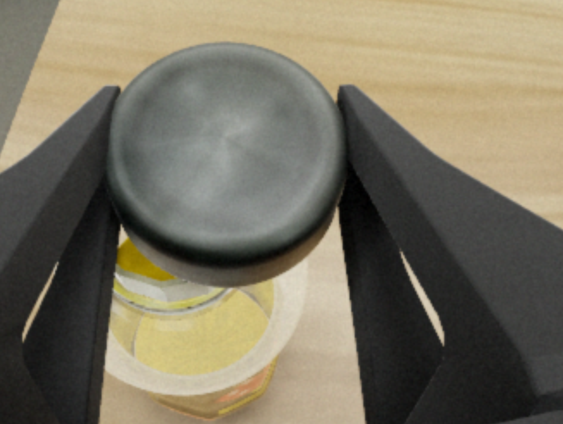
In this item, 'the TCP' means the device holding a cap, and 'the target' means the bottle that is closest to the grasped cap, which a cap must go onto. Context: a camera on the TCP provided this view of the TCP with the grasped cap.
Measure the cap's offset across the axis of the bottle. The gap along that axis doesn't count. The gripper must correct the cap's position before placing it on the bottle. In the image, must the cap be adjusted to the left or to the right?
To the left

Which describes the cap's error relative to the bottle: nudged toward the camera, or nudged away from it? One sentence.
It's nudged toward the camera.
